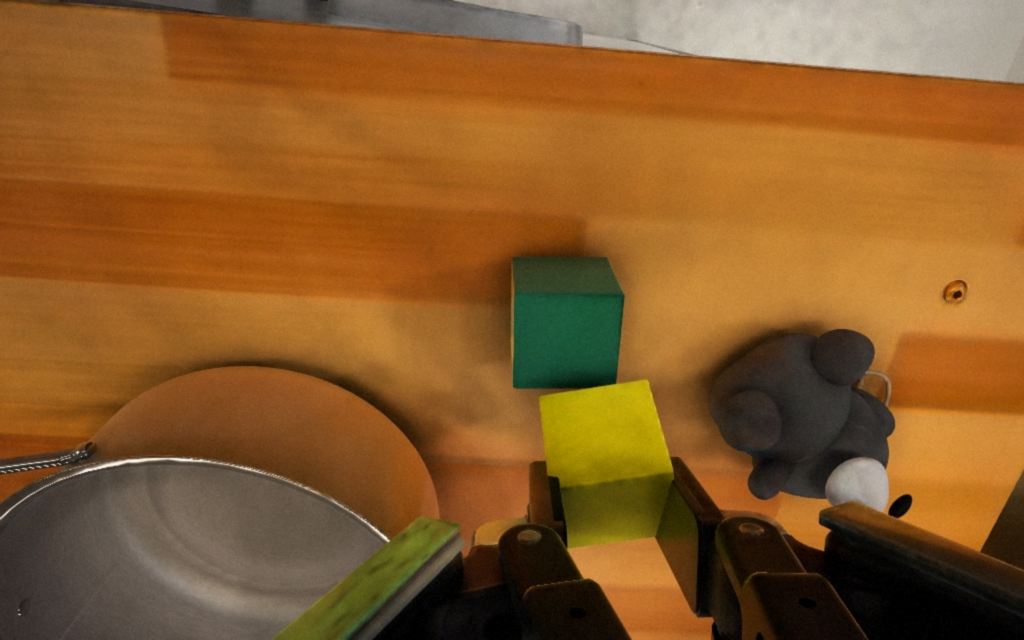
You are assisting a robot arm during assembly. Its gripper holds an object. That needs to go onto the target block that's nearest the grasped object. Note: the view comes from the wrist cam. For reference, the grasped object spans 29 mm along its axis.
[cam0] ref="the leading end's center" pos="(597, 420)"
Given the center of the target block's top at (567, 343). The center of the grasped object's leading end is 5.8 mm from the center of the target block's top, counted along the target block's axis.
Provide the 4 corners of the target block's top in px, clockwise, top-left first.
(513, 293), (626, 293), (616, 389), (512, 390)
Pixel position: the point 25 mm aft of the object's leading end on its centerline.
(612, 498)
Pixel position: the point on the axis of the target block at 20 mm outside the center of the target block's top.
(575, 382)
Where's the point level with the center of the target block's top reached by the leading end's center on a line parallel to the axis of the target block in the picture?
(594, 408)
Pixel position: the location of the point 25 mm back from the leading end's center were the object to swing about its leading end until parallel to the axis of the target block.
(612, 479)
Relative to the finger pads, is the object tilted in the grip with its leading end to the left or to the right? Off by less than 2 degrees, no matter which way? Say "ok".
ok
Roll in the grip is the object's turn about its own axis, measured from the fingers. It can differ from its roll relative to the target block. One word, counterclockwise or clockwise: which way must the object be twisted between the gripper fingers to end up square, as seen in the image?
clockwise
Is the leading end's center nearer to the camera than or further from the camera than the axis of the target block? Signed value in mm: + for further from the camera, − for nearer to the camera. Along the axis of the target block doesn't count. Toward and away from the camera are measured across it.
23
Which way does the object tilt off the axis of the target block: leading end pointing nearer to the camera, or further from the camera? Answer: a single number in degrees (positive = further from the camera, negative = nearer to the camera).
-16
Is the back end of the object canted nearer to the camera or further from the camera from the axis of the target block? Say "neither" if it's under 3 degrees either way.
Further
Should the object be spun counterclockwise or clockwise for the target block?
Clockwise
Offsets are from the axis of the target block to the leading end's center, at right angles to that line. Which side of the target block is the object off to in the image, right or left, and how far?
Right, 3 mm
